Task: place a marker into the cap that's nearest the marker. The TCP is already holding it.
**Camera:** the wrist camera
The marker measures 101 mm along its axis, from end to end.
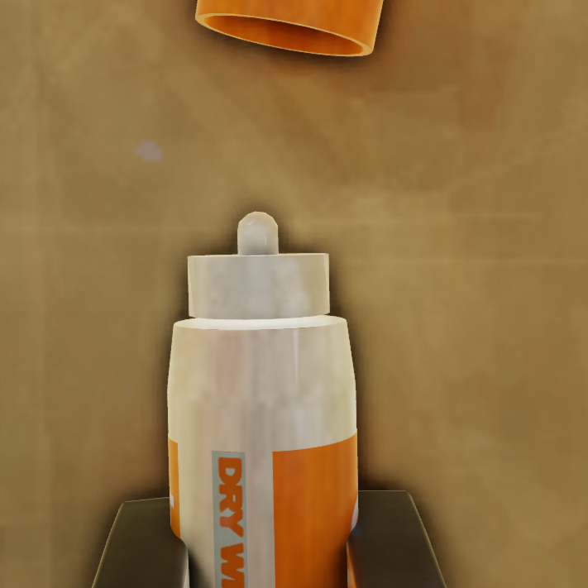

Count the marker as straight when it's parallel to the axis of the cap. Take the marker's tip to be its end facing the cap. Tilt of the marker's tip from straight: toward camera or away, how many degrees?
Away, 3°
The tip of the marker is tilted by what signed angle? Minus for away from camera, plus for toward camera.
-3°
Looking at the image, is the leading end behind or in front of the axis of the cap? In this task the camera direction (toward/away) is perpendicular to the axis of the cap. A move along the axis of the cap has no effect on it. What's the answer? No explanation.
Behind
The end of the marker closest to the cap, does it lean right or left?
It leans left.
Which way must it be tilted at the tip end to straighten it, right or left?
right
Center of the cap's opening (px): x=284, y=36
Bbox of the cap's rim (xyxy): [204, 15, 364, 54]
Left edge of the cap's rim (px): x=203, y=20
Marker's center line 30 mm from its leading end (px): x=264, y=538
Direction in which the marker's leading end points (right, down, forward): [-0.02, -1.00, -0.06]
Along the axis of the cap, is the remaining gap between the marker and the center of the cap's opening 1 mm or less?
No
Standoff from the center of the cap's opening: 15.2 mm
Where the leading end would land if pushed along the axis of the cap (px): x=287, y=41
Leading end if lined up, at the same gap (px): x=253, y=211
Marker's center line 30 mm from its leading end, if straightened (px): x=201, y=528
